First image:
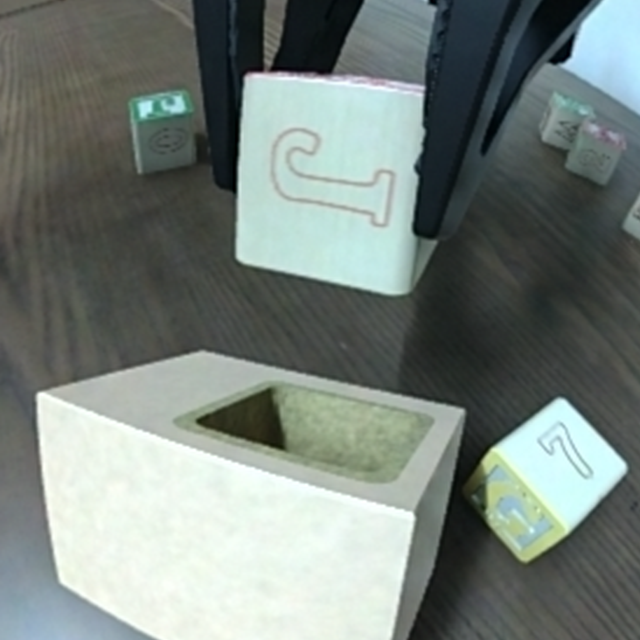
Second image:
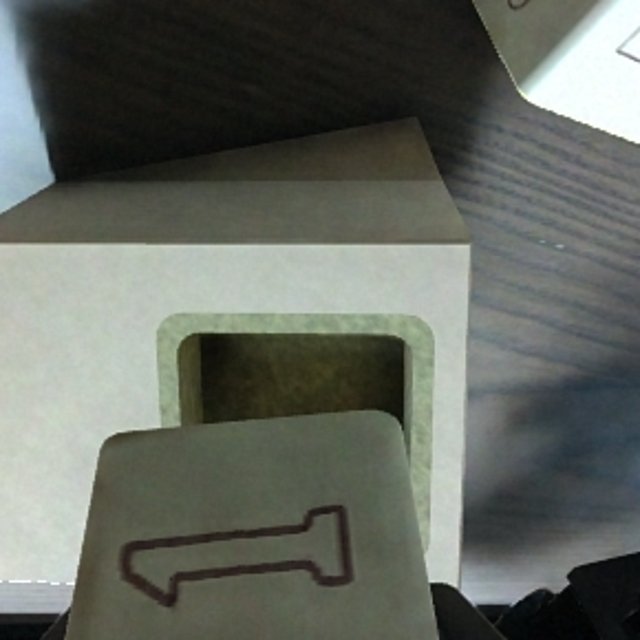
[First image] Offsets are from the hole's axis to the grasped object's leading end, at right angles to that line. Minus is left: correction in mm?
-1.1 mm
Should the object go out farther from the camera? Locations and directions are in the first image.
No
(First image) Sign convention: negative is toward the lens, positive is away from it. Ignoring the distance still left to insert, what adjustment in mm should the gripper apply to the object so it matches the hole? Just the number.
-6.7
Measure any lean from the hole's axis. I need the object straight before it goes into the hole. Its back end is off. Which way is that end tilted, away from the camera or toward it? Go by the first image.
Toward the camera.
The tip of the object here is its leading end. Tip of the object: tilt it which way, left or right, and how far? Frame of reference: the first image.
3° to the left
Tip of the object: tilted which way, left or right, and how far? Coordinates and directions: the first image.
3° to the right
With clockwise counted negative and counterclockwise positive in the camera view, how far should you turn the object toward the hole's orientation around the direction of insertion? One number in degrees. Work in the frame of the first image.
-5°
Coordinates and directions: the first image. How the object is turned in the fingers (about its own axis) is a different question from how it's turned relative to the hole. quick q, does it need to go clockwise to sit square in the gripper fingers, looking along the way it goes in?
yes
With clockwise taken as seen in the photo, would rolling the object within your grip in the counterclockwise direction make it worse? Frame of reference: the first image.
Yes
